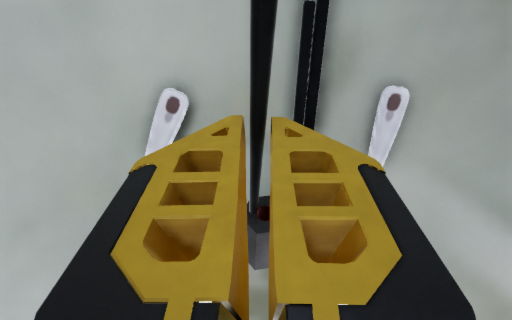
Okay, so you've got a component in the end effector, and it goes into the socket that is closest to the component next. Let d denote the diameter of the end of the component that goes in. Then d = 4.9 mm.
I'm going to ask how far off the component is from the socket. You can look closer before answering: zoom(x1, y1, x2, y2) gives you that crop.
zoom(210, 170, 310, 270)
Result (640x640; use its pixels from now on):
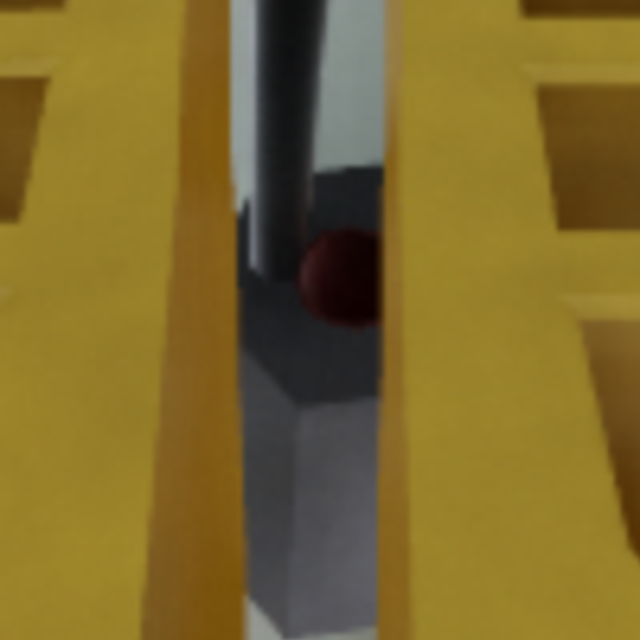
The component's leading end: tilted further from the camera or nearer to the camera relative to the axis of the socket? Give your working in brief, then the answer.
If it were straight, the component would be seen about 34° from end-on
It's seen about 27° from end-on
Its back end leans 34 - 27 = 7° nearer to the camera, so its leading end points further from the camera
Final answer: further
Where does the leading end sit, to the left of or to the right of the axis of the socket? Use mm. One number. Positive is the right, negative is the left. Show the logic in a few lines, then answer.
Leading end at (277,264), socket at (354,277)
Gap along the axis ≈ 1.4 mm
Pushed straight in, it lands at (277,274)
Its miss has a component of 77.1 px to the left
Scale that way ≈ 12.17 px/mm
Offset = 77.1 / 12.17 = 6.3 mm
Final answer: -6.3
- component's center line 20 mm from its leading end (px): (284,138)
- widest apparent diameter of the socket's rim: 109 px
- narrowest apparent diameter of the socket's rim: 91 px
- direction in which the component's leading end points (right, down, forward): [-0.03, 0.60, 0.80]
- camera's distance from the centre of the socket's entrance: 15.3 cm
